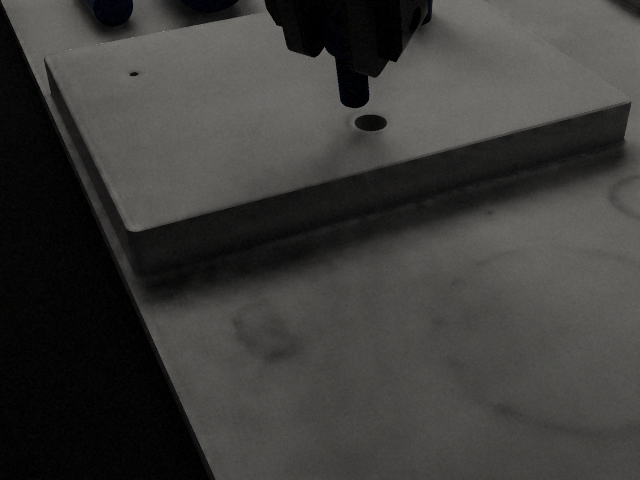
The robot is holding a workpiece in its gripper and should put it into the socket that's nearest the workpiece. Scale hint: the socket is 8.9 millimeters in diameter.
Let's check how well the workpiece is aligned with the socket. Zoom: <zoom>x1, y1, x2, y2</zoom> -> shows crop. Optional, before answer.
<zoom>290, 40, 400, 150</zoom>
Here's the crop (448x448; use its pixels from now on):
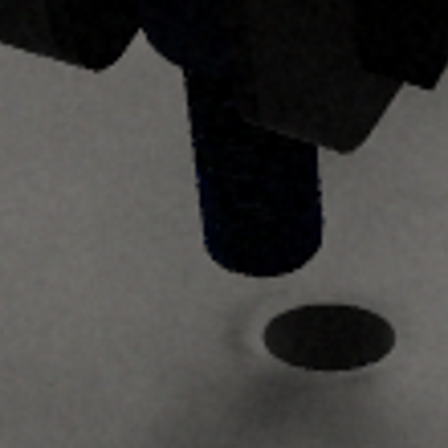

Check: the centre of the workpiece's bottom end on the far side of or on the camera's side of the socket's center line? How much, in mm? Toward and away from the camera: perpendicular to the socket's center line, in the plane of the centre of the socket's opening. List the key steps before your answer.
Leading end at (264, 239), socket at (329, 335)
Gap along the axis ≈ 7.1 mm
Pushed straight in, it lands at (263, 330)
Its miss has a component of 4.6 px away from the camera
Scale that way ≈ 7.29 px/mm
Offset = 4.6 / 7.29 = 0.6 mm
=> Far side, 0.6 mm

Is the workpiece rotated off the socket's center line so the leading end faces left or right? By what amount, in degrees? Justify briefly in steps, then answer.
Leading end at (264, 239)
10 mm back along its center line: (252, 130)
If it were straight, that would be at (266, 106)
The difference has a component of 12.5 px left
At about 15.09 px/mm, that's 12.5 / 15.09 = 0.8 mm
Its rear end leans asin(0.8 / 10) = 5° that way, so its leading end points right
=> Right, 5 degrees

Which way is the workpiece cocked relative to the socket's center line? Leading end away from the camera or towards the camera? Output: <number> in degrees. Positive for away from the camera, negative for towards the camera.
+16
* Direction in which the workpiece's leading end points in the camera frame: [0.11, 0.60, 0.79]
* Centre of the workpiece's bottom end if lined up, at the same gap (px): (331, 245)
